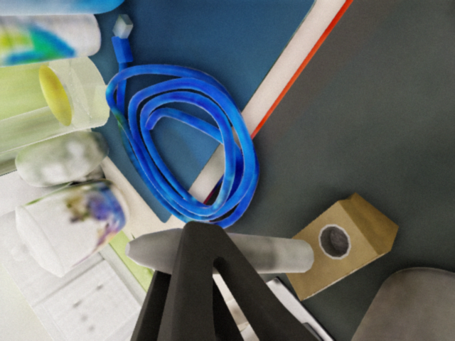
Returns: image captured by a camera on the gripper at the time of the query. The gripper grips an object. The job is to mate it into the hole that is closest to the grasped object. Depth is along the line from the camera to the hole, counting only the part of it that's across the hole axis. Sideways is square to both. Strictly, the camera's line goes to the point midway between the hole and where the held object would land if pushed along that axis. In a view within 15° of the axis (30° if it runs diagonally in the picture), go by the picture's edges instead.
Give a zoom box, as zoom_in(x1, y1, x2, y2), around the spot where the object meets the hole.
zoom_in(200, 151, 390, 341)
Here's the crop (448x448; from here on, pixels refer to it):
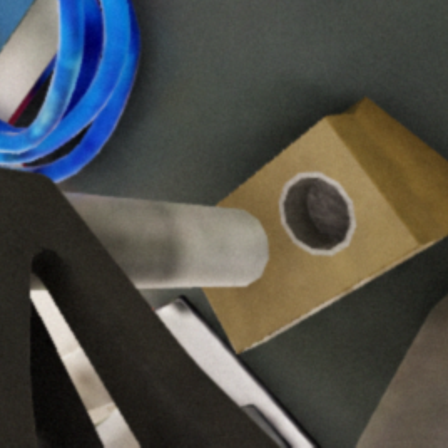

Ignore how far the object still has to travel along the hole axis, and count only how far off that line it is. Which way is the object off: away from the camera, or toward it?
away

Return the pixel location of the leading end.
(242, 246)

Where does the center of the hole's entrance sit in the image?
(315, 213)

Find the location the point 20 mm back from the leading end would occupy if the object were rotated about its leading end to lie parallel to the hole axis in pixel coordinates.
(180, 263)

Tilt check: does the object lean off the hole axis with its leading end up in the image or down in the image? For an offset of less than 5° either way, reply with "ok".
Down

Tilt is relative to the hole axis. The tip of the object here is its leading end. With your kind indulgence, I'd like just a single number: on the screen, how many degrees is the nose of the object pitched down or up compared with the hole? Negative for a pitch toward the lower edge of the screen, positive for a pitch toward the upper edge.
-9.9°

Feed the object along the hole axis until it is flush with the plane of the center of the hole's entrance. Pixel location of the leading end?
(298, 231)

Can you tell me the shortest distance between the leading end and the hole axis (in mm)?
7

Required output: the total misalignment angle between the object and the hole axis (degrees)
10.3
